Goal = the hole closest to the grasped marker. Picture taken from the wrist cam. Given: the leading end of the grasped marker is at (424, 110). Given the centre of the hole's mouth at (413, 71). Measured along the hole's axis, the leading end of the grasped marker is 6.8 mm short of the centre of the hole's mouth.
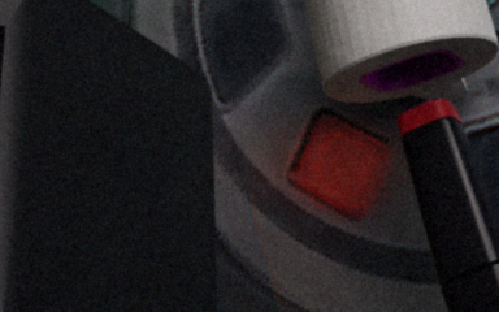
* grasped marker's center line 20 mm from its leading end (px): (452, 195)
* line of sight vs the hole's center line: 74°
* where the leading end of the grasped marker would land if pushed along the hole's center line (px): (417, 81)

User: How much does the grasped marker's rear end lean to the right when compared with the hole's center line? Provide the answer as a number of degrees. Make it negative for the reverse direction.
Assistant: 4

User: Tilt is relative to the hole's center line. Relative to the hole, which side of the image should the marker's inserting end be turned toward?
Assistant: Right

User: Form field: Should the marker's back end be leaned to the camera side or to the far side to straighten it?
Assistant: The back end should be leaned 5° to the far side.

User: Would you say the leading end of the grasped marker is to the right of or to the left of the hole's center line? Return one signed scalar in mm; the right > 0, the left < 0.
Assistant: 0.4

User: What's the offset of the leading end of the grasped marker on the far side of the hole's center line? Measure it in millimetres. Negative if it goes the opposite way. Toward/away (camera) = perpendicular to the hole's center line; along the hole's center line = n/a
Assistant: 8.5

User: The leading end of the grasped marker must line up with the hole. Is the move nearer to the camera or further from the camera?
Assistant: nearer
